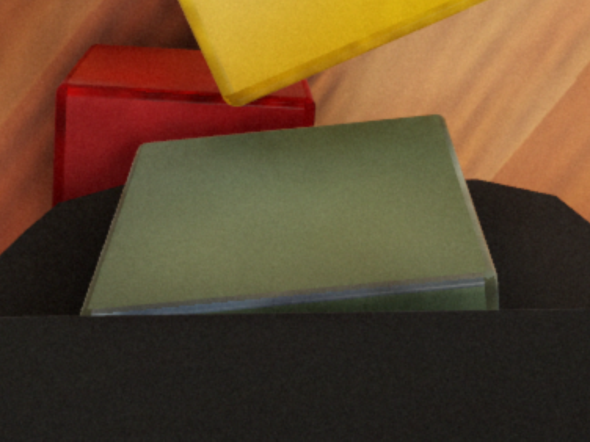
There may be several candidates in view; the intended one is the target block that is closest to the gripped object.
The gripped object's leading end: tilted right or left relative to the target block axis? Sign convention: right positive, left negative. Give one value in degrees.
4

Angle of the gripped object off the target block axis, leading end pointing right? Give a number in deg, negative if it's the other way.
4

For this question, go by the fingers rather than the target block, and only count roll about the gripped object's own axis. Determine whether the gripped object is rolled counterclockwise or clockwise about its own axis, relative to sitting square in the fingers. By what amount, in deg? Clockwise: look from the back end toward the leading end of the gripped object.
6 degrees counterclockwise

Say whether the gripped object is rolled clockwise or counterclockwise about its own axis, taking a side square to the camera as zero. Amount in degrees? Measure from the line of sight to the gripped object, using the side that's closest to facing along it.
6 degrees counterclockwise

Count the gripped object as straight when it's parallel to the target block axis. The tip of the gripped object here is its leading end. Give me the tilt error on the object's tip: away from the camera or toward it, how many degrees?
Toward the camera, 10°

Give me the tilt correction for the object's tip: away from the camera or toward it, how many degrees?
Away from the camera, 10°

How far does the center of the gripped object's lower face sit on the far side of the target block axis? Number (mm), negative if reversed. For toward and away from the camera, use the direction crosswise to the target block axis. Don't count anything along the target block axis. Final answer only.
-1.8

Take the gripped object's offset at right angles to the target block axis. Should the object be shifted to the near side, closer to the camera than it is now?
No

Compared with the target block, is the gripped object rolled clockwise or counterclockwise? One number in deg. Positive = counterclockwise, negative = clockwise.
11

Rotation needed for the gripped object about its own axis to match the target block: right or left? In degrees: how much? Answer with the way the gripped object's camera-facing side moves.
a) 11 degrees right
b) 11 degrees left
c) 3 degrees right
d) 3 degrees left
a

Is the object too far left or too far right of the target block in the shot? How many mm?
Right, 13.5 mm

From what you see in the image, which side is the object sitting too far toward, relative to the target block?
The right

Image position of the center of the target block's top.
(180, 214)

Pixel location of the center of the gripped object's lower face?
(307, 259)

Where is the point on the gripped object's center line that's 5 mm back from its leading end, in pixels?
(307, 287)

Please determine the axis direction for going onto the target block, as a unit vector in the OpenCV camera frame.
[-0.07, -0.18, 0.98]

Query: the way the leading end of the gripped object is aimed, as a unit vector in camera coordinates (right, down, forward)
[0.00, -0.36, 0.93]

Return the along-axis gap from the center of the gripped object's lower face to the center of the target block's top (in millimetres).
19.8

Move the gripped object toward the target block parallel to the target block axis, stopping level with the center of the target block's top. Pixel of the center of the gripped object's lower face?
(295, 198)

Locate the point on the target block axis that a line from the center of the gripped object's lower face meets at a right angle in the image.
(170, 279)
